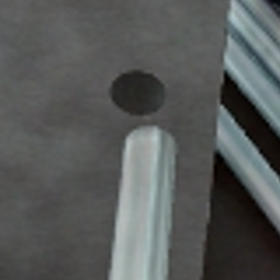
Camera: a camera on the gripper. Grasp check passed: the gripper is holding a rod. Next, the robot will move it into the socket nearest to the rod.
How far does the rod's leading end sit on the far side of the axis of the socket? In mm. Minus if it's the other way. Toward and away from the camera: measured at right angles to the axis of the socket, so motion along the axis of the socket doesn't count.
1
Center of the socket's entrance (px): (138, 93)
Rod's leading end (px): (150, 145)
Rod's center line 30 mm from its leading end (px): (141, 238)
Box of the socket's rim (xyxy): [110, 70, 166, 115]
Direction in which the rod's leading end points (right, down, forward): [-0.02, -0.72, 0.69]
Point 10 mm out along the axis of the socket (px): (135, 121)
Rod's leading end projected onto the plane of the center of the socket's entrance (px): (155, 97)
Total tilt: 1 degree
